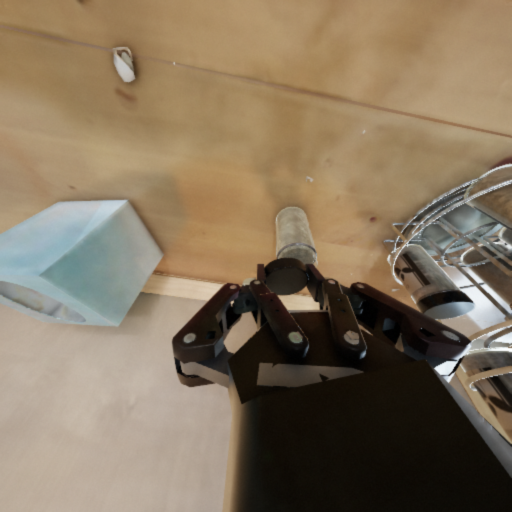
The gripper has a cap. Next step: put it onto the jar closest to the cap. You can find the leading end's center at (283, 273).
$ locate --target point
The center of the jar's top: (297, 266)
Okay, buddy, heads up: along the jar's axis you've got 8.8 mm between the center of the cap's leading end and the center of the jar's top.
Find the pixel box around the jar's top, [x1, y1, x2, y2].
[278, 252, 317, 277]
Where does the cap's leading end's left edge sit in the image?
(262, 276)
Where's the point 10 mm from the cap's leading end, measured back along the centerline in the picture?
(285, 280)
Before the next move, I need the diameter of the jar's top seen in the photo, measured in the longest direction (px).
40 px
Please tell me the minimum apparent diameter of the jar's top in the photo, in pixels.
25 px
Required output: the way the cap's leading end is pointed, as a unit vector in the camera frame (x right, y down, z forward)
[-0.02, -0.68, 0.73]
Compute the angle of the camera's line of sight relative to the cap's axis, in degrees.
50 deg
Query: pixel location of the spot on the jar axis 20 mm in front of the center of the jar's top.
(299, 281)
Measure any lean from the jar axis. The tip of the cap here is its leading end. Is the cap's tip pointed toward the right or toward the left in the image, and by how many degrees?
Toward the left, 6°
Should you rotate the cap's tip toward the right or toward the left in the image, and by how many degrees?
Toward the right, 6°
